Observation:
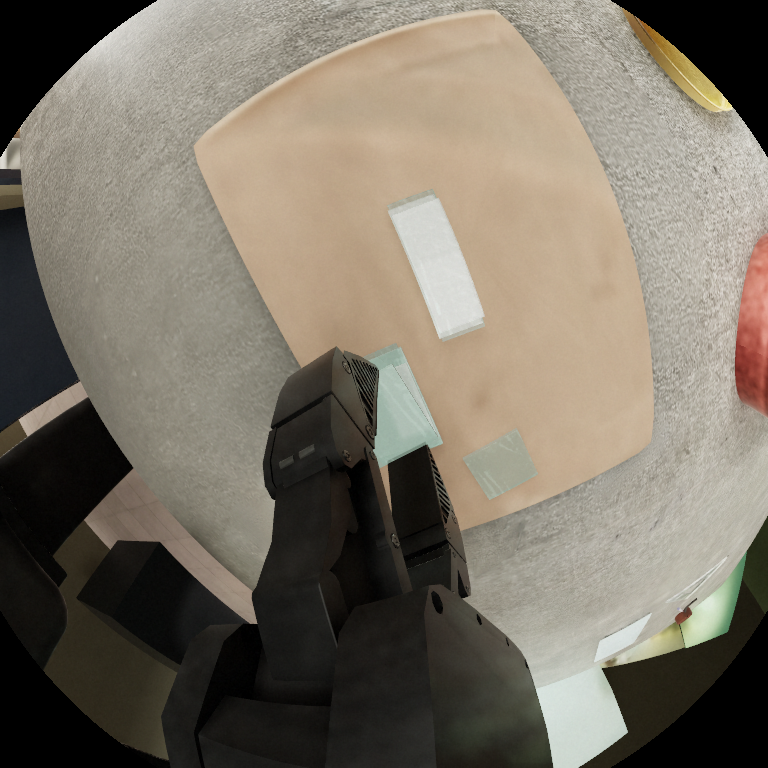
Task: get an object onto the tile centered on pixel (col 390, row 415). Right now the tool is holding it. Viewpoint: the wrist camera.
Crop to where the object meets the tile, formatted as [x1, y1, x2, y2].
[260, 310, 480, 530]
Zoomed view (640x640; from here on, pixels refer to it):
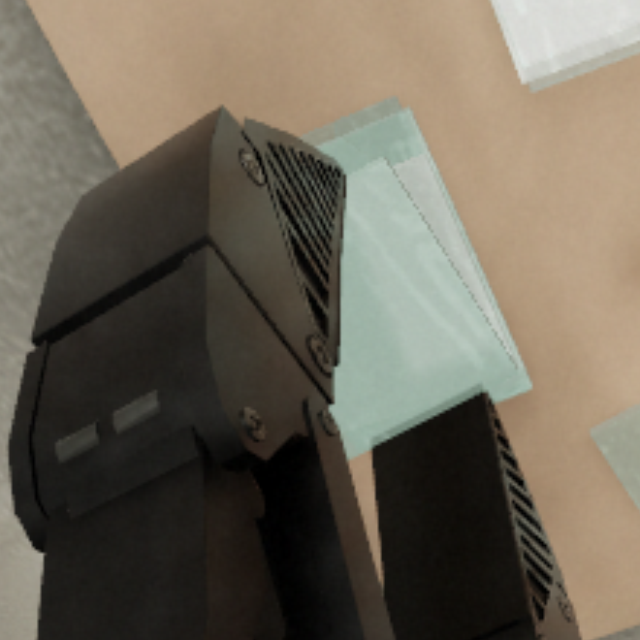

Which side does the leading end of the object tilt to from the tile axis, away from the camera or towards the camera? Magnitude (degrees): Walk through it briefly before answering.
If it were straight, the object would be seen about 29° from end-on
It's seen about 29° from end-on
Its back end leans 29 - 29 = 0°
Final answer: 0°

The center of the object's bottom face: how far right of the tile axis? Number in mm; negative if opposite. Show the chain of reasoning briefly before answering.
Leading end at (357, 320), tile at (379, 308)
Gap along the axis ≈ 14.3 mm
Pushed straight on, it lands at (360, 287)
Its miss has a component of 20.2 px left
Scale that way ≈ 4.7 px/mm
Offset = 20.2 / 4.7 = 4.3 mm
Final answer: -4.3

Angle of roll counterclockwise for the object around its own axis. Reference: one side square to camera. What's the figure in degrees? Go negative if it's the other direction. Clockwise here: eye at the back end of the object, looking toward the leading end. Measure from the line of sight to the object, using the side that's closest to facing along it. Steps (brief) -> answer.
Across its leading end, its midline runs from (265, 369) to (455, 266)
Square to the camera, that would run from (246, 323) to (468, 315)
So it's rolled about 30° counterclockwise
Final answer: 30

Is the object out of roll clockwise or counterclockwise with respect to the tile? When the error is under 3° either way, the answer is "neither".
counterclockwise

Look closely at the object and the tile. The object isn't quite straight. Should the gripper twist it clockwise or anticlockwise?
clockwise

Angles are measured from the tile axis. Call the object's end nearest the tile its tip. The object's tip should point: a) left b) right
b

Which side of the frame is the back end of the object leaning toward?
Right

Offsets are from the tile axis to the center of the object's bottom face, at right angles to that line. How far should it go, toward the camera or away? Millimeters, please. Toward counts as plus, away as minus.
-4.6 mm

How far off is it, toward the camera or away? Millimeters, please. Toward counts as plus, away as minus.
+4.6 mm

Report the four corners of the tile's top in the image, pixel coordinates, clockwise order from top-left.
(228, 237), (426, 156), (520, 372), (338, 436)

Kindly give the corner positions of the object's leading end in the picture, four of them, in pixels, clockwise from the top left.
(188, 269), (384, 154), (516, 365), (335, 458)

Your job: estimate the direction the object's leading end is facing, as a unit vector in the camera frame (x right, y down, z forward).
[-0.02, -0.38, 0.93]

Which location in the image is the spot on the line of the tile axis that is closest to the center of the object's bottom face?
(378, 341)

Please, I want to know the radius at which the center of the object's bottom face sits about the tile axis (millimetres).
6.3 mm
